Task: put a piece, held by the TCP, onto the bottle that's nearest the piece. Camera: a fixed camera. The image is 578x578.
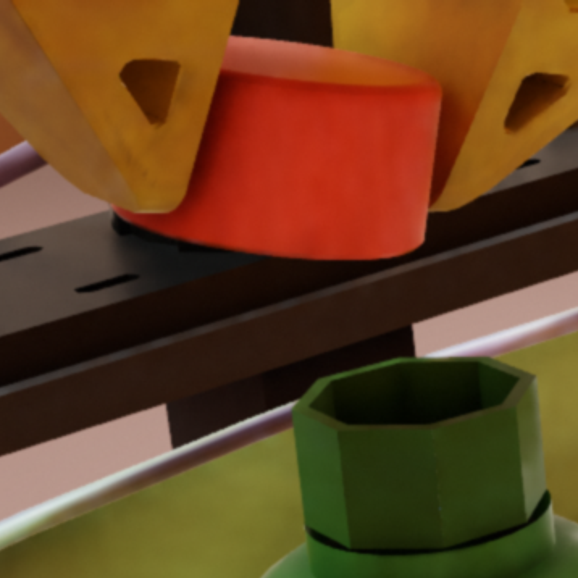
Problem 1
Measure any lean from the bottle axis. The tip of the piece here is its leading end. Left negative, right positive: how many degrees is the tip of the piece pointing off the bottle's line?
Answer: -13°
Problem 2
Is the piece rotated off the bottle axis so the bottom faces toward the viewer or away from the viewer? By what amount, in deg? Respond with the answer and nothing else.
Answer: Toward, 3°
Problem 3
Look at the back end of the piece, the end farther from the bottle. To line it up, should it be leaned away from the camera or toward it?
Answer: Toward it
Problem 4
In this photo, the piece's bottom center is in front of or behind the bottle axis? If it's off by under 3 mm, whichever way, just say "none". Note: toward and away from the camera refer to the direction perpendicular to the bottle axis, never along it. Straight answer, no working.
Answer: none
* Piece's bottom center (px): (267, 225)
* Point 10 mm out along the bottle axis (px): (403, 283)
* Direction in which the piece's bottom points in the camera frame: [-0.13, 0.96, 0.25]
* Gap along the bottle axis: 16.7 mm
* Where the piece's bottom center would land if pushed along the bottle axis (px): (290, 407)
